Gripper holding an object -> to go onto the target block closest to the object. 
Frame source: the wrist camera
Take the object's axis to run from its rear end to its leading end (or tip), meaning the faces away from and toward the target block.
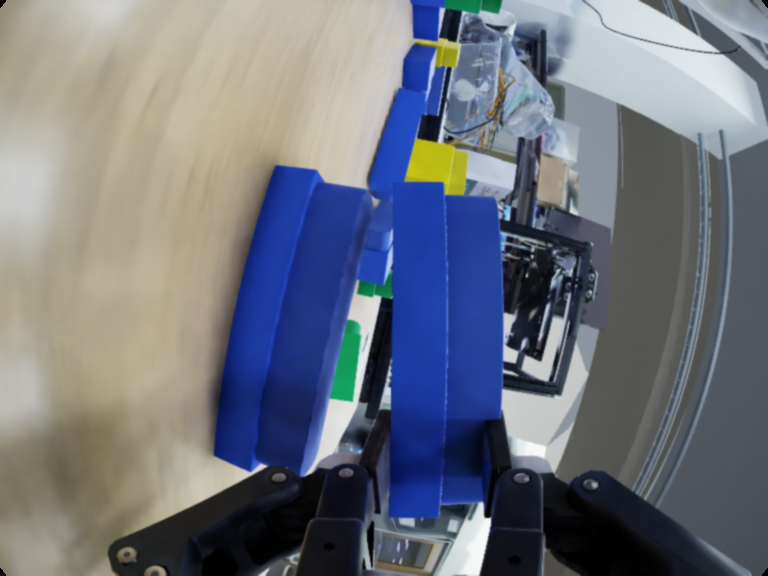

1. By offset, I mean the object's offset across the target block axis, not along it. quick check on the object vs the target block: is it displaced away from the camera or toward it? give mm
toward the camera, 3.1 mm
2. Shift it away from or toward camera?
Away
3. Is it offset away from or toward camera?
Toward
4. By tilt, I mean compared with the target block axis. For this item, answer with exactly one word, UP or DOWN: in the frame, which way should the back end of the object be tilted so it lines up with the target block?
DOWN
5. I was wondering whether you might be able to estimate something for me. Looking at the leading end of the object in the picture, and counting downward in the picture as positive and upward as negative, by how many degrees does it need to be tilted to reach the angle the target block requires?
-13°
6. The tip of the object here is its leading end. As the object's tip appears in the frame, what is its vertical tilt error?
Tip tilted down
